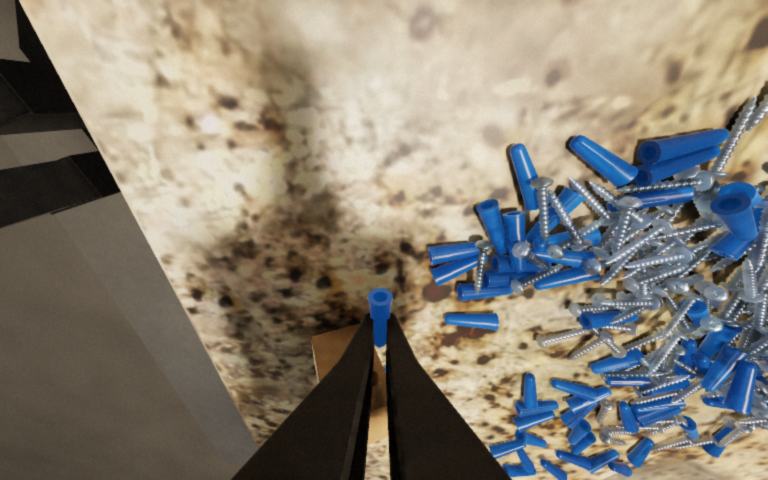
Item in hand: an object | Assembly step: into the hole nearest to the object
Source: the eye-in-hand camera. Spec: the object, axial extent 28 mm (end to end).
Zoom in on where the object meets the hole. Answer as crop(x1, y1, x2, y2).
crop(310, 260, 460, 410)
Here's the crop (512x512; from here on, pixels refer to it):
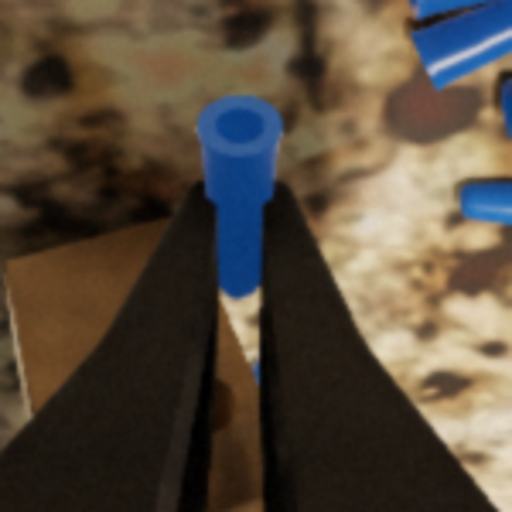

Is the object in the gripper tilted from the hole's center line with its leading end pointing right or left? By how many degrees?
right, 1.1 degrees

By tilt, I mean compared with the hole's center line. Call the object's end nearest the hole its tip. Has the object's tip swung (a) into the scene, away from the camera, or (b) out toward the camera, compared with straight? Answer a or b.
a

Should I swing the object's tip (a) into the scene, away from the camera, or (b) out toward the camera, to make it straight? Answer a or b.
b

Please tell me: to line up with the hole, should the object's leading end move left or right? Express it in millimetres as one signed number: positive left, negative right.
4

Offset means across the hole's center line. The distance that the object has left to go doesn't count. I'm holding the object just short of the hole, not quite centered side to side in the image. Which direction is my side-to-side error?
Rightward.
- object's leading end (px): (239, 285)
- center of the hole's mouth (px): (204, 404)
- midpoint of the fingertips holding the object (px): (240, 218)
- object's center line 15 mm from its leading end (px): (239, 204)
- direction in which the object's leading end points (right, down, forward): [-0.01, 0.84, 0.54]
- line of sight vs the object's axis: 35.6 degrees
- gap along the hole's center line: 22 mm
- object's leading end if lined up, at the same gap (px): (204, 290)
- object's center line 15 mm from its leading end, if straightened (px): (241, 196)
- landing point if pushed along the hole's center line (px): (235, 398)
